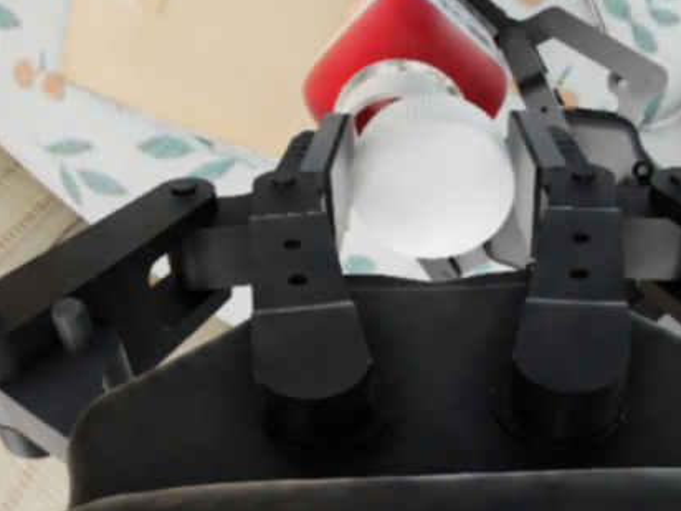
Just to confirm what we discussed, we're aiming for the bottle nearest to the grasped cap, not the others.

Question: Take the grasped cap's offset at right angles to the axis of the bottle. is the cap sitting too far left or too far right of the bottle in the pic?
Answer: too far right
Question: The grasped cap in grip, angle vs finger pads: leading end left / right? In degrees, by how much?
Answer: 0°
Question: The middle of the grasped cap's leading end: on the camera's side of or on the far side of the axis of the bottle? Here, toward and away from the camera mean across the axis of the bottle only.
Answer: far side
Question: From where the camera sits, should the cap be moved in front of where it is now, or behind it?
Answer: in front
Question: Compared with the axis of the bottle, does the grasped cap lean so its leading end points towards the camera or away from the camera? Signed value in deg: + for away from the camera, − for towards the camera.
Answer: 0
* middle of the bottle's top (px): (398, 148)
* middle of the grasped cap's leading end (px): (431, 164)
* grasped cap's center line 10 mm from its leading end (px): (431, 181)
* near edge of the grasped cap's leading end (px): (434, 92)
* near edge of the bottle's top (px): (399, 90)
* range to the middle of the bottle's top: 16.8 cm
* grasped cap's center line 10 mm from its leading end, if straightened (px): (431, 181)
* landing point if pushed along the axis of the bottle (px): (431, 158)
